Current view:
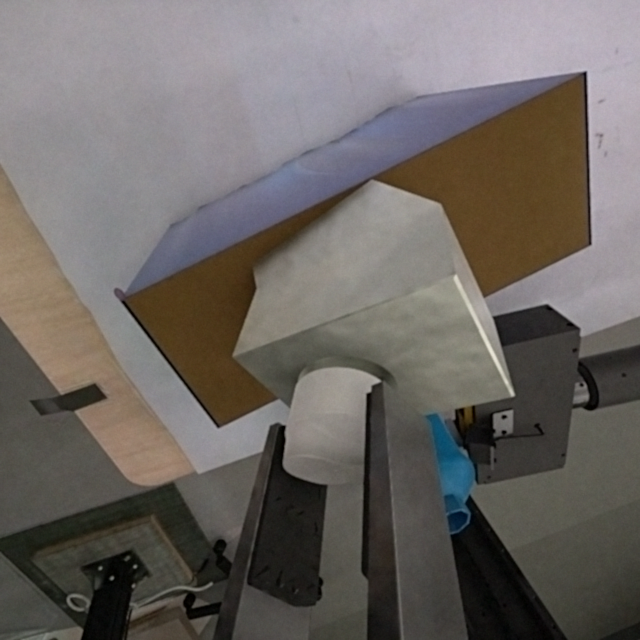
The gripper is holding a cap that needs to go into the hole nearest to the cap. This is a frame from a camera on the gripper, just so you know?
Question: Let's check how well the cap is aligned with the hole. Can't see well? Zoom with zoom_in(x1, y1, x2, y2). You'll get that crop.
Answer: zoom_in(190, 300, 440, 550)
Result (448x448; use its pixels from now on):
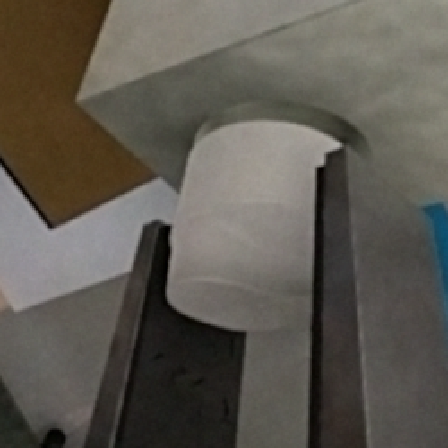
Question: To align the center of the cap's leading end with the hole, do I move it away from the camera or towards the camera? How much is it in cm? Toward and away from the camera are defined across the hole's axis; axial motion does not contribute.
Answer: 0.51 cm away
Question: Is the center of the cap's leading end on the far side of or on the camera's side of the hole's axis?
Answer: camera's side
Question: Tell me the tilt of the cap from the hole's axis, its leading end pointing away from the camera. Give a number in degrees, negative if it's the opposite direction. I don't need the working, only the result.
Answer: 1
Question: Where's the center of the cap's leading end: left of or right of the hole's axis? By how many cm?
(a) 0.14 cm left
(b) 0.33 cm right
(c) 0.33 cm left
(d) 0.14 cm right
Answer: a
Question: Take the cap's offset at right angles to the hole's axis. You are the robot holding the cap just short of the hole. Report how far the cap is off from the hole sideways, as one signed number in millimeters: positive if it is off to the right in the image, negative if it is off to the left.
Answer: -1.4 mm
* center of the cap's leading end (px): (273, 175)
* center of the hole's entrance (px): (282, 158)
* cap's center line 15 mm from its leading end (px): (266, 251)
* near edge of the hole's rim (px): (287, 101)
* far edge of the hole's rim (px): (277, 206)
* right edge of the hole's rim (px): (372, 167)
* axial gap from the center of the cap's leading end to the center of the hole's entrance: 0.76 cm
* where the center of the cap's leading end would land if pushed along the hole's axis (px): (276, 142)
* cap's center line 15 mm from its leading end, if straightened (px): (266, 251)
